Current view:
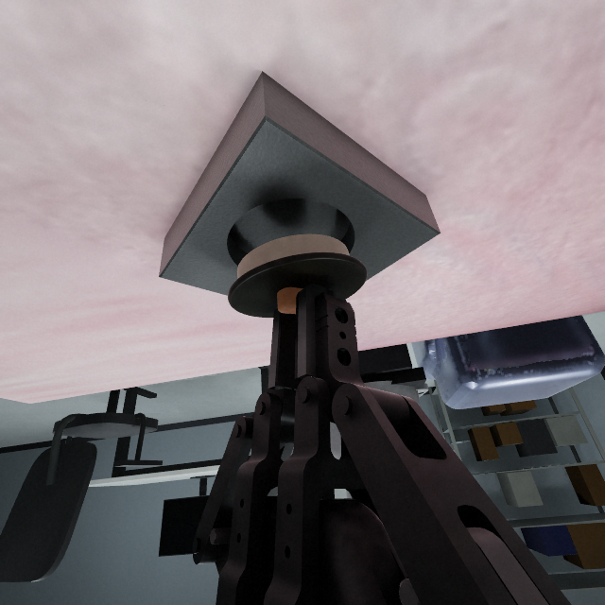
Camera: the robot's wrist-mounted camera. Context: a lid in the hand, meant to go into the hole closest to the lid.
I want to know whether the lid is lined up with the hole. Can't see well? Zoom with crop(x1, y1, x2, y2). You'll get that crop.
crop(160, 90, 430, 360)
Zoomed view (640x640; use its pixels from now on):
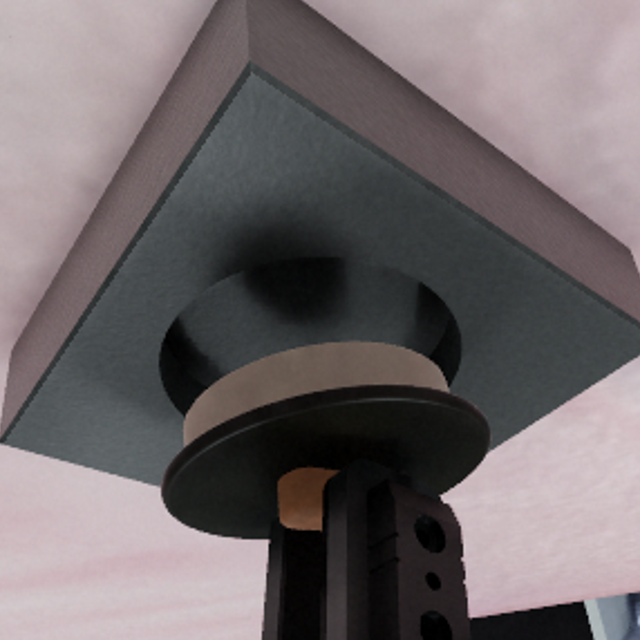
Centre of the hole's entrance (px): (312, 372)
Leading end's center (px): (316, 415)
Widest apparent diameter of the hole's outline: 303 px
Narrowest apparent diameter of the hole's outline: 196 px
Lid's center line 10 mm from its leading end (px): (326, 463)
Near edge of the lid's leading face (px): (311, 342)
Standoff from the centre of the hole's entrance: 15.8 mm
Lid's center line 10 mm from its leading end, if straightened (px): (320, 460)
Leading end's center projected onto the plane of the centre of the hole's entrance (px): (309, 349)
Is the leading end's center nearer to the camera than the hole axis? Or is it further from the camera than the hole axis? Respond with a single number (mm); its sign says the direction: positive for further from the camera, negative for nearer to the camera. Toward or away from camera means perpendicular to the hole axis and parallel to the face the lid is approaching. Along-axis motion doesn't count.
-7.0
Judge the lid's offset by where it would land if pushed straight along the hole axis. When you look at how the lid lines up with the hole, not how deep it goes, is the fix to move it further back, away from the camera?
Yes
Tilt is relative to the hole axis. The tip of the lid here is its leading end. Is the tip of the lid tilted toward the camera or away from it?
toward
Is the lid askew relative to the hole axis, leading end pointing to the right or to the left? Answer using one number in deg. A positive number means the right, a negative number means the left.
-6
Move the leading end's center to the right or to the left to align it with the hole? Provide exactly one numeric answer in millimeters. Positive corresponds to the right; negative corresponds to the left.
+0.1
